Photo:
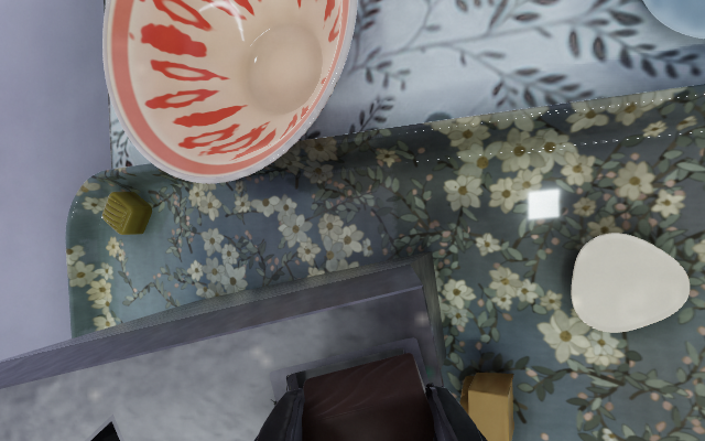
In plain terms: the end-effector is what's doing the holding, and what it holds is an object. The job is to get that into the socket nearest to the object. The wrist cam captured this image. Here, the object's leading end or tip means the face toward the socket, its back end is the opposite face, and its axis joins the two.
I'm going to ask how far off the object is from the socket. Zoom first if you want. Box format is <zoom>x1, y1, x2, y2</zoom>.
<zoom>230, 191, 480, 441</zoom>
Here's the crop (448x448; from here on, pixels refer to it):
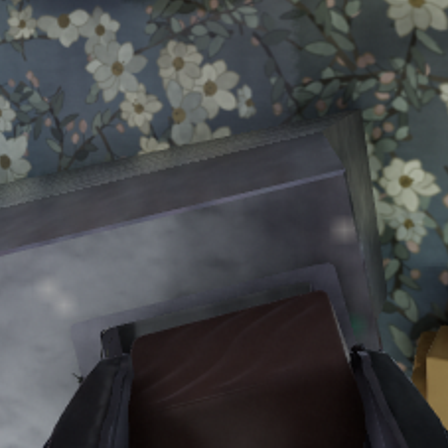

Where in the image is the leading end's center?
(241, 348)

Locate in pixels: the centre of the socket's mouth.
(217, 355)

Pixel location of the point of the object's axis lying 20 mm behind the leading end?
(243, 435)

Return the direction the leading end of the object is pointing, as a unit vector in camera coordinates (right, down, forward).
[0.02, -0.14, 0.99]

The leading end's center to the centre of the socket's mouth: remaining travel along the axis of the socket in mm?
3 mm

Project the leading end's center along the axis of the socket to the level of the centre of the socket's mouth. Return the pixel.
(239, 337)

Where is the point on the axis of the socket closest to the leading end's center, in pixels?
(218, 367)

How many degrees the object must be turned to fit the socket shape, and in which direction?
3° clockwise

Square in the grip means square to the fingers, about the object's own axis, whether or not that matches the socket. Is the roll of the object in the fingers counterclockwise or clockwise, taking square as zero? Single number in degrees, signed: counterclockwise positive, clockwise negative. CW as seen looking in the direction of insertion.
14

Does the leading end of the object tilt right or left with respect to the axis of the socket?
right

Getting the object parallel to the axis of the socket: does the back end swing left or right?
right

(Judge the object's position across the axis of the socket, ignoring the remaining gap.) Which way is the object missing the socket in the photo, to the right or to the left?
It's missing it to the right.

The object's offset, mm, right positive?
4 mm

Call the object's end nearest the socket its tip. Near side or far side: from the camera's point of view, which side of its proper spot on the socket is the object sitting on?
Near side

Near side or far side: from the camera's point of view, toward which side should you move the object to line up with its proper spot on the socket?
Far side

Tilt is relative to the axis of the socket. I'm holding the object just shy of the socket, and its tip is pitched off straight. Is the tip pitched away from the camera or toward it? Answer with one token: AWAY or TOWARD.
AWAY

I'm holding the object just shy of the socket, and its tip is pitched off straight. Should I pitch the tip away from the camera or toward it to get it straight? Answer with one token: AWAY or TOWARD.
TOWARD
